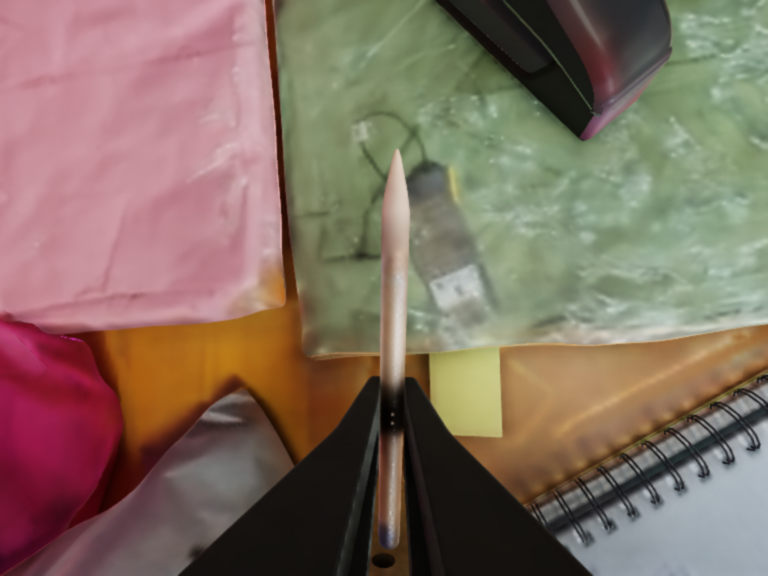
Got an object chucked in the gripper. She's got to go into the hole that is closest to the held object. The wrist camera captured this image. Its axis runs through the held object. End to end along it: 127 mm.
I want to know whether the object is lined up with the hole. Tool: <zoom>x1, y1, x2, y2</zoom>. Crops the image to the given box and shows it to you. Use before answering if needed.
<zoom>300, 446, 430, 576</zoom>
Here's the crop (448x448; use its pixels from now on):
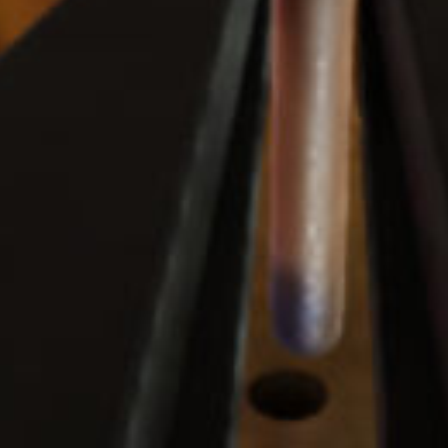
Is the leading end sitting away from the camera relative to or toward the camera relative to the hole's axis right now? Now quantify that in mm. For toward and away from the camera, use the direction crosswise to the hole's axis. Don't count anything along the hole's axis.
Away, 4 mm
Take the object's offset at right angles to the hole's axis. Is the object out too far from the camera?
Yes
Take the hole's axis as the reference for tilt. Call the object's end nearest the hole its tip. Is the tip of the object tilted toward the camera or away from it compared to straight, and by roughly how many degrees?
Away from the camera, 23°
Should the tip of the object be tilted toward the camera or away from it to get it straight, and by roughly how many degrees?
Toward the camera, 23°
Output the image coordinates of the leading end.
[305, 333]
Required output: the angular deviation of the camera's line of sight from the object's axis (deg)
39 deg
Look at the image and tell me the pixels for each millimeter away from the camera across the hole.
6.5
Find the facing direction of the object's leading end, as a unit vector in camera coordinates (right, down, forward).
[-0.01, 0.96, 0.29]
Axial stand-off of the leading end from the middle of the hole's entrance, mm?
4 mm
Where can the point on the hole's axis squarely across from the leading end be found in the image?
[288, 353]
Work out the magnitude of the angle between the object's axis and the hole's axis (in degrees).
23 deg
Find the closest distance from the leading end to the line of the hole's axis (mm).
4 mm
